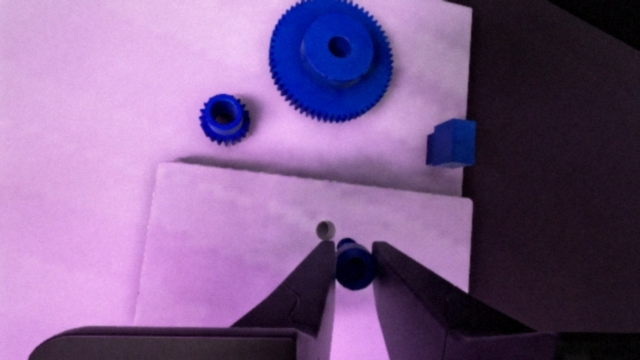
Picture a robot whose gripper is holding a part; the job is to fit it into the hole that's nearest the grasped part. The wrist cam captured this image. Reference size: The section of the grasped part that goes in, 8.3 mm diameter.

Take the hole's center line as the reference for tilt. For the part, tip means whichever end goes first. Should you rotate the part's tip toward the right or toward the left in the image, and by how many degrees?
Toward the left, 12°

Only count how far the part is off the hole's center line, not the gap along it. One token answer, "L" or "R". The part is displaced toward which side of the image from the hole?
R

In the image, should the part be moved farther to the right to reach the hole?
No

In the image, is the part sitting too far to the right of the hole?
Yes

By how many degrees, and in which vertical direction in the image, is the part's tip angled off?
6° up

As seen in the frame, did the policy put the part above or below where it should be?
Below

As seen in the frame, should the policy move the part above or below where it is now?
Above

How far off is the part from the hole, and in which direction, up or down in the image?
5 mm down
